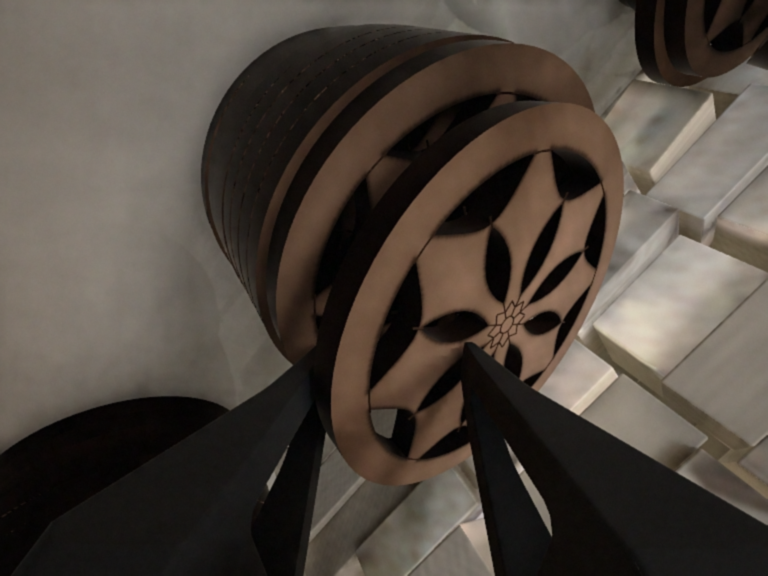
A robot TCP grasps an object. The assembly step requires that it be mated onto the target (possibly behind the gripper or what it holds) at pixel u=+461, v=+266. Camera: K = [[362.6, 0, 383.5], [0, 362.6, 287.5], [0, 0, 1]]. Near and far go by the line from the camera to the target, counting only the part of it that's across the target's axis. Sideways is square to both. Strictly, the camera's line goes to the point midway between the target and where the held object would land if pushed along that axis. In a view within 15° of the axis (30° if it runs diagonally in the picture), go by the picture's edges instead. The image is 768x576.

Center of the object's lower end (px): (485, 311)
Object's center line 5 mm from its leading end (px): (496, 318)
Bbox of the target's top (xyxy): [275, 44, 598, 400]
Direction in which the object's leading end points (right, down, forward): [-0.58, -0.42, 0.70]
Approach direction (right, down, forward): [-0.50, -0.55, 0.67]
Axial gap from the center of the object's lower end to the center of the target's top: 14.2 mm
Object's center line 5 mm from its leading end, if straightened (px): (494, 320)
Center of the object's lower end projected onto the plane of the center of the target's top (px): (459, 289)
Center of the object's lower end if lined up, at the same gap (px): (488, 287)

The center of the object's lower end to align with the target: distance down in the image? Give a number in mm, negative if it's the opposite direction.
-7.0

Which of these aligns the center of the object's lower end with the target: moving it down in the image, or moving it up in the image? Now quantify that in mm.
7.0 mm up

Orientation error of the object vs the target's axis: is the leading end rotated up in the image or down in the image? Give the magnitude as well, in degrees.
9° down

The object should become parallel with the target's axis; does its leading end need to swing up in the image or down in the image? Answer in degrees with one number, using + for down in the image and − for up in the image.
-9

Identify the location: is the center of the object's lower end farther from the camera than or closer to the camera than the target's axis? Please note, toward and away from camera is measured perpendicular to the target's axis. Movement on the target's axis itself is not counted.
Farther

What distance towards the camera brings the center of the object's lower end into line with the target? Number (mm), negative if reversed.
9.4
